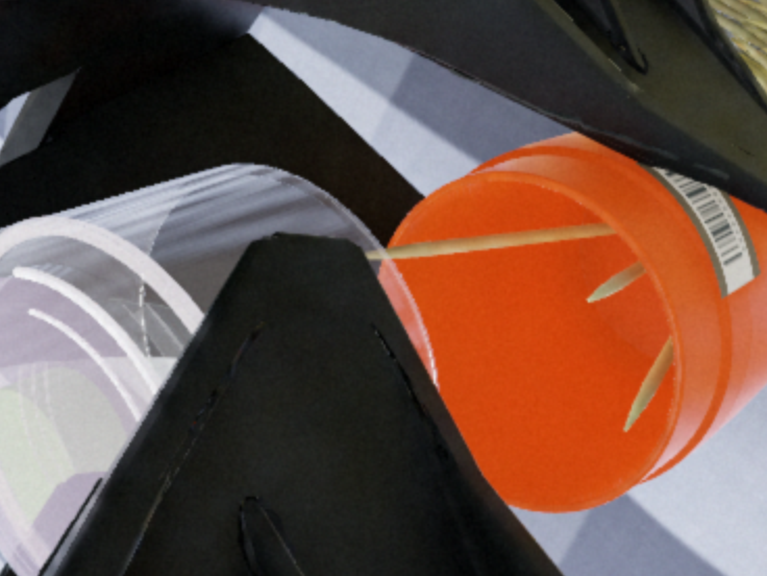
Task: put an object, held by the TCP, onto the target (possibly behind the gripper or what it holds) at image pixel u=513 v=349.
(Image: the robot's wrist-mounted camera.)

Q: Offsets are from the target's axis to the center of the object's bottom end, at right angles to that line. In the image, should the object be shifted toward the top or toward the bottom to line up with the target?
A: Toward the bottom
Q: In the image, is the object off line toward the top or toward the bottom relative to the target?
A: Toward the top
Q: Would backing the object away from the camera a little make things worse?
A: Yes
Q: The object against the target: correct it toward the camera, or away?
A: toward the camera
